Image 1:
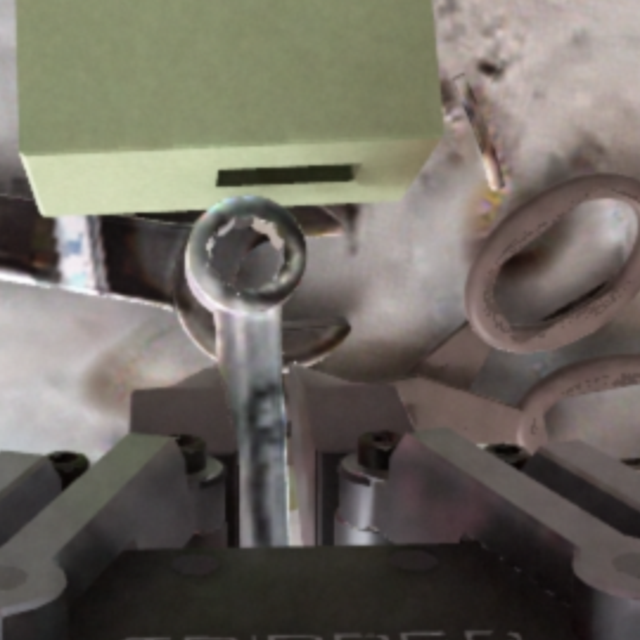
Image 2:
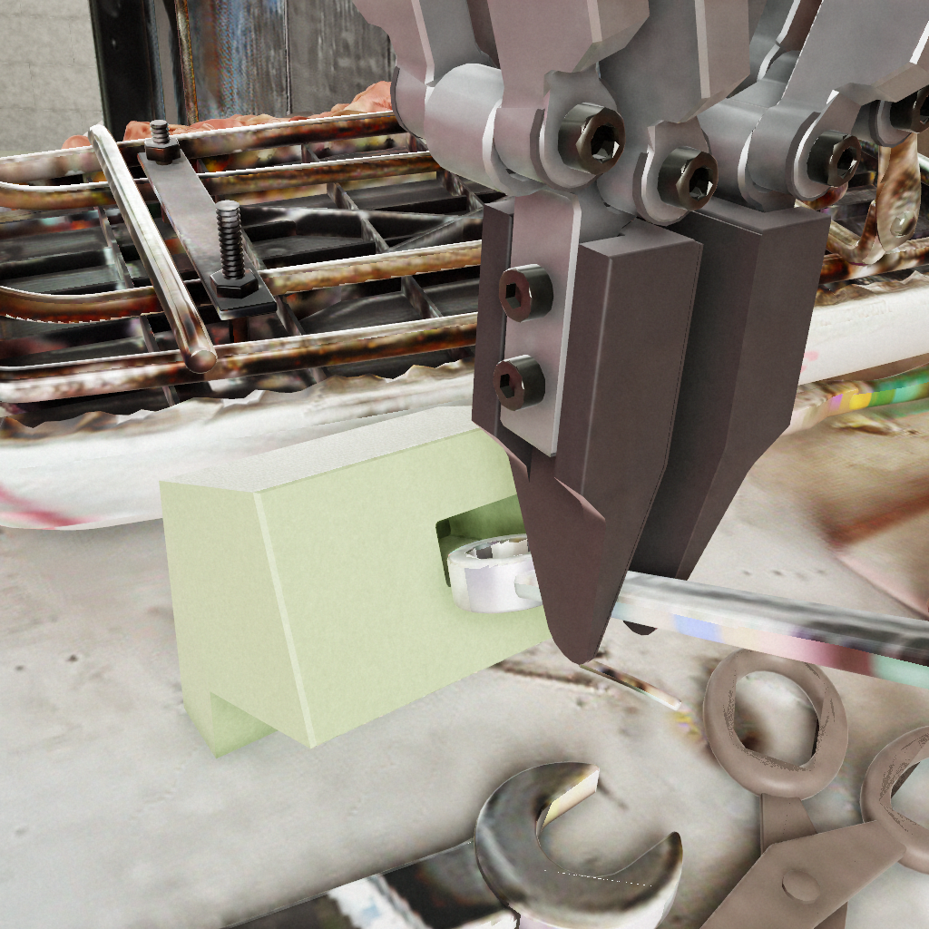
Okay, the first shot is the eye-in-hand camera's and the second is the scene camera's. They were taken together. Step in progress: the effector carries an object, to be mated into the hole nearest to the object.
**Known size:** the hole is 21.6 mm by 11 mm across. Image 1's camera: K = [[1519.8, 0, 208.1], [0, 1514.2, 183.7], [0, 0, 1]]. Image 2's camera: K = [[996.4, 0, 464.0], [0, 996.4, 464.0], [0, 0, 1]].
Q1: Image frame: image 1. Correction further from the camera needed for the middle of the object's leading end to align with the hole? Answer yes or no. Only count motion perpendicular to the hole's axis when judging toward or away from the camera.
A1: No

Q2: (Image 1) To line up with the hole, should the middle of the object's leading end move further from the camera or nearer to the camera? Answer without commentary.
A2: Nearer

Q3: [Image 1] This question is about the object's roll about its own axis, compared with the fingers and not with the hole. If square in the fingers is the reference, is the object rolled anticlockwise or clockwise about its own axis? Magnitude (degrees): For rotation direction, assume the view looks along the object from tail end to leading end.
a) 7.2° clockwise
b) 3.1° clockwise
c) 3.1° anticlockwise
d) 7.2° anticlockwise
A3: b

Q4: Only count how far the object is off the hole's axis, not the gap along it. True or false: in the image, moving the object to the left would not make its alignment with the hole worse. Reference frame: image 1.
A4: False
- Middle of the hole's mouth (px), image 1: x=287, y=175
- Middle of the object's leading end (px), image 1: x=243, y=200
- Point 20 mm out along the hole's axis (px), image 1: x=296, y=305
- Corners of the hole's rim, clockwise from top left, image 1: x=218, y=169, x=362, y=163, x=353, y=181, x=215, y=187
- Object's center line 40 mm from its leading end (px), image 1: x=258, y=464
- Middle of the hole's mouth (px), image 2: x=493, y=536
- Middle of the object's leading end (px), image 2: x=474, y=564
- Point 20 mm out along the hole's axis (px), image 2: x=575, y=548
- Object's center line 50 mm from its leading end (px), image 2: x=723, y=610
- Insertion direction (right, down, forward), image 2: [-0.58, -0.03, 0.81]
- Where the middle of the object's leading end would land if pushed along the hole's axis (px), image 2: x=463, y=562
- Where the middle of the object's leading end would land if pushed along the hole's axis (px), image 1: x=241, y=181

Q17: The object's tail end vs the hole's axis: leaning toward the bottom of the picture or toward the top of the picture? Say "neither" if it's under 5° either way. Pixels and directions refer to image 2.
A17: neither
